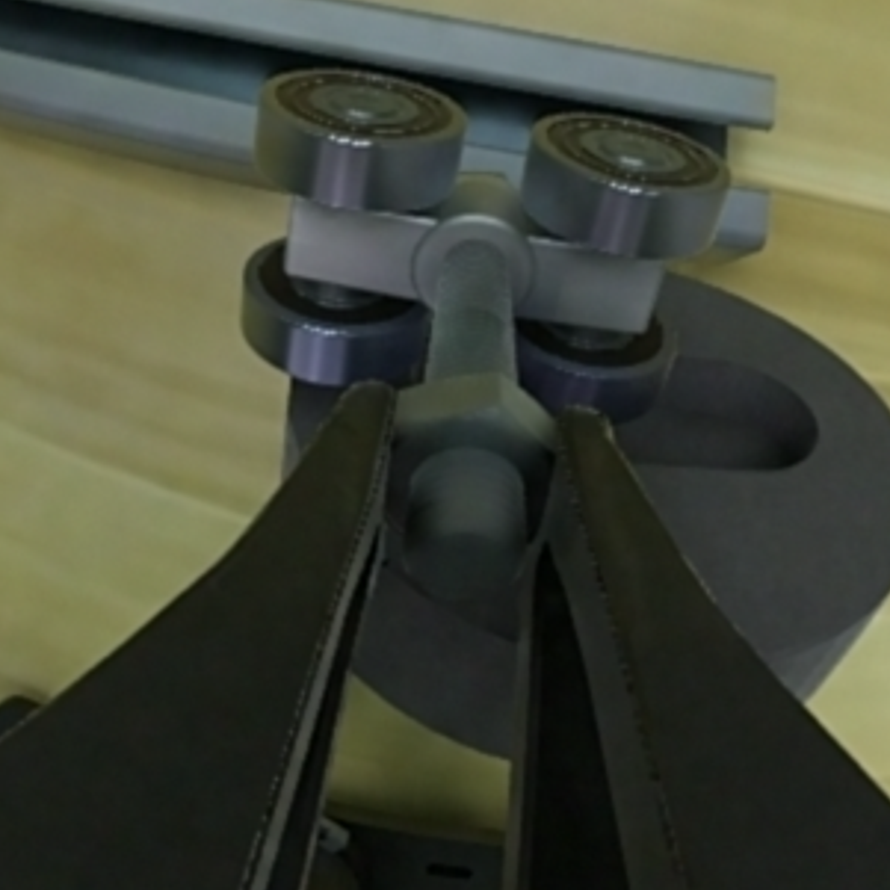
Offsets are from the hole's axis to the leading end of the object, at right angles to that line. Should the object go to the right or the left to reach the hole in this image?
The right
